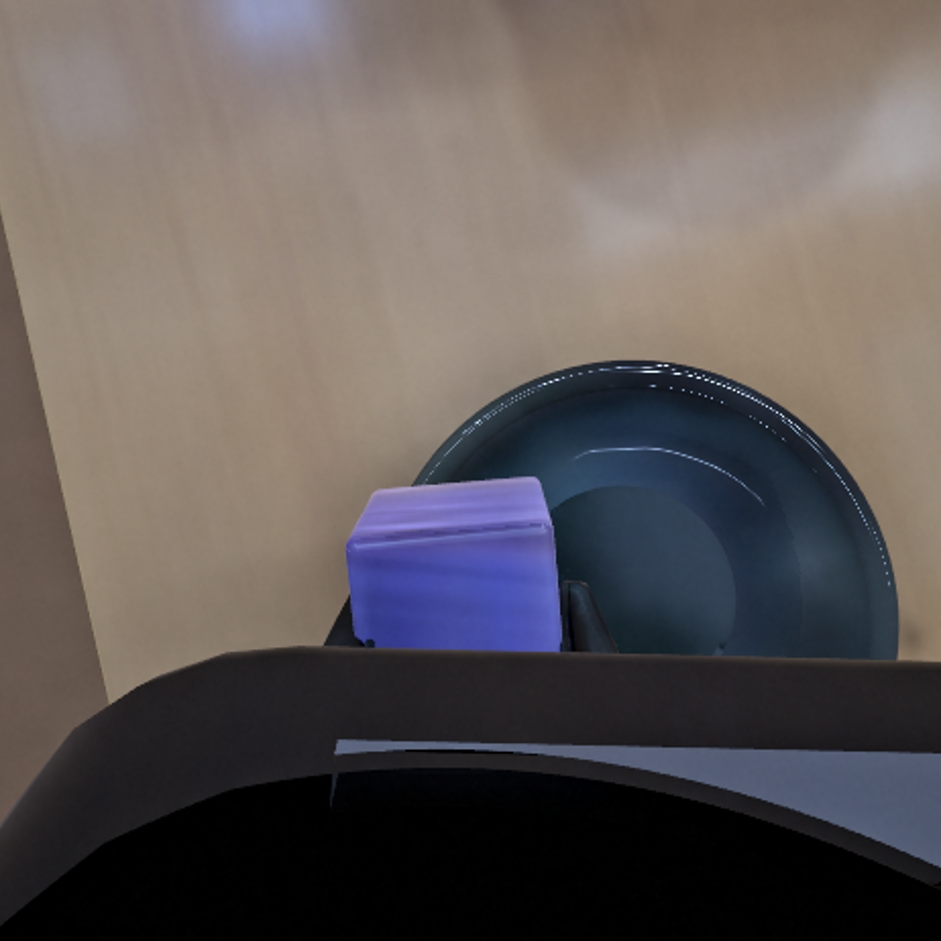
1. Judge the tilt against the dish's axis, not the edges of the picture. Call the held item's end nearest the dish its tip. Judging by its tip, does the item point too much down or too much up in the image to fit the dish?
up
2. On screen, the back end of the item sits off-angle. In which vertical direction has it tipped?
Down
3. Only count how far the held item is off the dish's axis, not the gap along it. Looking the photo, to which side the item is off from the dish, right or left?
Left
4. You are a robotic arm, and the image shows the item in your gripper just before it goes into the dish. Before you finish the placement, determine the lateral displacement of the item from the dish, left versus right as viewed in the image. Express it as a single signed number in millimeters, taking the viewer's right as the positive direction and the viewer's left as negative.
-29.6 mm
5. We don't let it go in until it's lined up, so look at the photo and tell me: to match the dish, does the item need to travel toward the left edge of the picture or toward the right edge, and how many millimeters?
Toward the right edge, 29.6 mm
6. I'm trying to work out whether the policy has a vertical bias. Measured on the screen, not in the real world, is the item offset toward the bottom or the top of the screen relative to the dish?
Top
